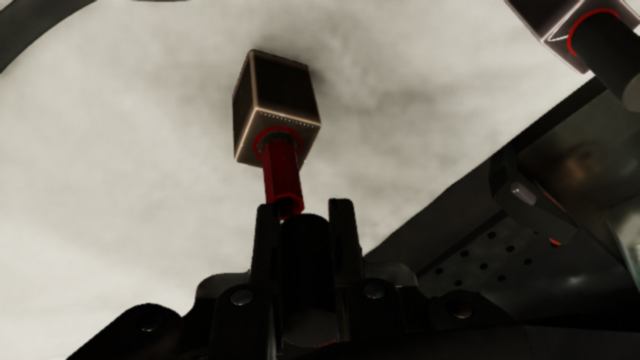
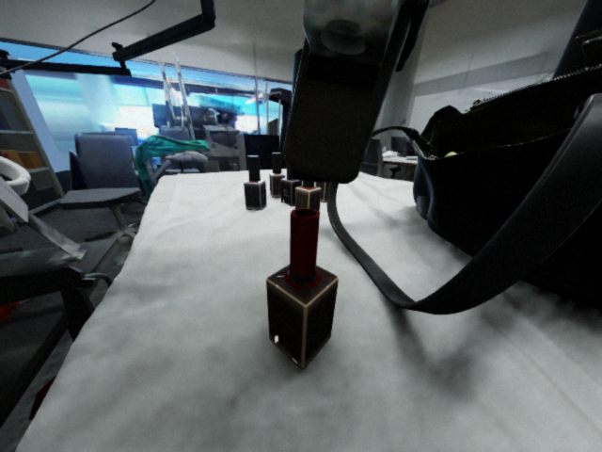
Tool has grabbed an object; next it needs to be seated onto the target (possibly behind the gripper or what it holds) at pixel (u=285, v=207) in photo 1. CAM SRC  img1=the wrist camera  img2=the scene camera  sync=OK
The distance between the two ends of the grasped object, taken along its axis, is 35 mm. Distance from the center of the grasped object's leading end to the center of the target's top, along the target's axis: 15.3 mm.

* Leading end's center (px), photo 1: (304, 232)
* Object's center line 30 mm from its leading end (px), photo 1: (310, 313)
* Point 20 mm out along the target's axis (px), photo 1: (291, 253)
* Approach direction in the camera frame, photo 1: [-0.13, -0.66, 0.74]
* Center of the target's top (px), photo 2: (305, 212)
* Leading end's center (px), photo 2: (311, 178)
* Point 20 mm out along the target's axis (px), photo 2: (307, 162)
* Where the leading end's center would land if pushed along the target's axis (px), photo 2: (309, 217)
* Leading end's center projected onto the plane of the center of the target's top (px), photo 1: (299, 198)

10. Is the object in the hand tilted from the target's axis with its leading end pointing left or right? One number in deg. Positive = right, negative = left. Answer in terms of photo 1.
3

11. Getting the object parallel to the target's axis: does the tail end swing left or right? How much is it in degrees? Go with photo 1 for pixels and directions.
Right, 3°

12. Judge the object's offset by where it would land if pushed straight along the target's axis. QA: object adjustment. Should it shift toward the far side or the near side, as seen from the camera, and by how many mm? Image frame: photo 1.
Far side, 3 mm

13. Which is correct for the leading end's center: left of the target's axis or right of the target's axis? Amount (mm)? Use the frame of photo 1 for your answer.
Right, 5 mm

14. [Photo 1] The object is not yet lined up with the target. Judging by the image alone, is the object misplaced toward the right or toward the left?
Toward the right

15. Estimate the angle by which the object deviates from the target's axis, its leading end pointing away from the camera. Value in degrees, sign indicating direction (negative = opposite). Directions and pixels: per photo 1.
1
